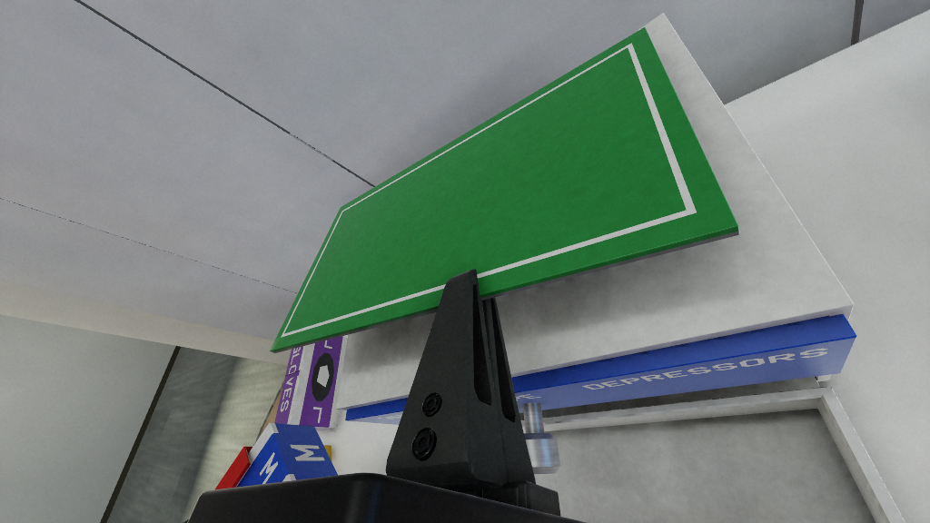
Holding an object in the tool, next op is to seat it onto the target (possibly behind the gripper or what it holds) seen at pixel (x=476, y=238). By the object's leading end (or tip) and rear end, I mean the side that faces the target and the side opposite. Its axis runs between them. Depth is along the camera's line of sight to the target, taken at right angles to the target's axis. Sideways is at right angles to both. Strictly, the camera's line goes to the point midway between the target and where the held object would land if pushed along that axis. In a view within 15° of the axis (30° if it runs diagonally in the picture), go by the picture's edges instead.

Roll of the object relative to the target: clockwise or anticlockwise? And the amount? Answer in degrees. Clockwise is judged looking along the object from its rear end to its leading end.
clockwise, 3°
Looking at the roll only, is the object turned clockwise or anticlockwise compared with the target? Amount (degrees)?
clockwise, 3°
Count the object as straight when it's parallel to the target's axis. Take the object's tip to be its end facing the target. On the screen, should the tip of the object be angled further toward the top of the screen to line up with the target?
Yes
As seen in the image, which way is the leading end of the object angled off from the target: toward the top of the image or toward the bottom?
bottom
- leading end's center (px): (435, 216)
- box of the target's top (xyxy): [335, 11, 858, 409]
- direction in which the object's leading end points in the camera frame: [0.59, 0.54, 0.60]
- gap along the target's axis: 33.6 mm
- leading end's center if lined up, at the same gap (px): (437, 212)
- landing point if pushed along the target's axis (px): (474, 241)
